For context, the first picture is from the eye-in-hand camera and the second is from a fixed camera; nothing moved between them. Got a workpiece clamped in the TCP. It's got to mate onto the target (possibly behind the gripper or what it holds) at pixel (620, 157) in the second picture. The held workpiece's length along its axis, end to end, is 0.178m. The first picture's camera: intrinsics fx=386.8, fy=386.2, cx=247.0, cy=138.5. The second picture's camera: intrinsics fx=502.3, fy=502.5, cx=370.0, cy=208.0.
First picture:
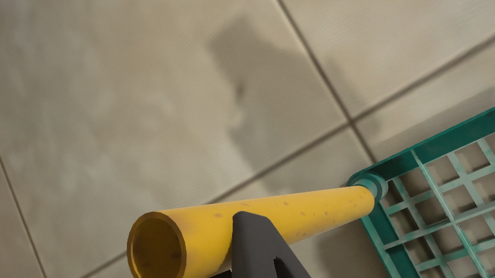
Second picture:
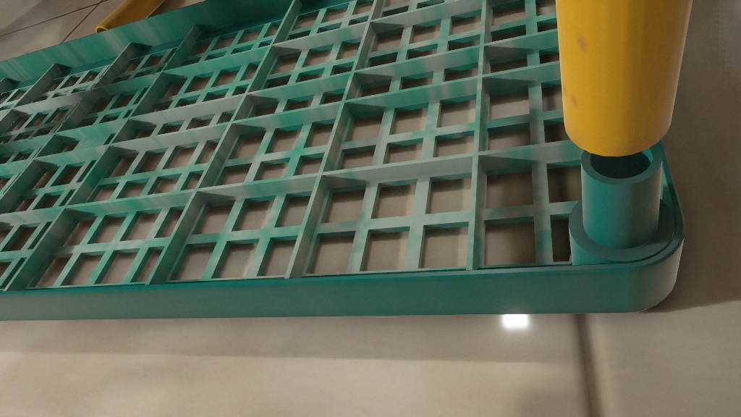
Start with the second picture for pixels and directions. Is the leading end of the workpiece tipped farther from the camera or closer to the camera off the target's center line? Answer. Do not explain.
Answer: farther
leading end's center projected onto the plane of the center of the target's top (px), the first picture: [361, 198]
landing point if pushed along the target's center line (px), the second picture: [615, 151]
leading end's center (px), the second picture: [615, 118]
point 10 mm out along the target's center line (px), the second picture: [621, 122]
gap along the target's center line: 0.009 m
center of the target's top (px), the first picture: [358, 196]
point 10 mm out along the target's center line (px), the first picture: [355, 198]
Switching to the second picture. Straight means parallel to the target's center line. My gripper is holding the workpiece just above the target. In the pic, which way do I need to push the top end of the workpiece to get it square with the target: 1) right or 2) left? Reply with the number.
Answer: 2
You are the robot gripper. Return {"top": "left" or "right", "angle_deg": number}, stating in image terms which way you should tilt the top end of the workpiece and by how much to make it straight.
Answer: {"top": "left", "angle_deg": 2}
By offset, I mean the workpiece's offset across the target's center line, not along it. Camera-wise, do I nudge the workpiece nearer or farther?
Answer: nearer
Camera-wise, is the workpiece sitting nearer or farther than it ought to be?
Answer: farther
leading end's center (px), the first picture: [358, 201]
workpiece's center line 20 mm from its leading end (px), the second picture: [619, 40]
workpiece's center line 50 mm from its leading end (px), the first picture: [332, 207]
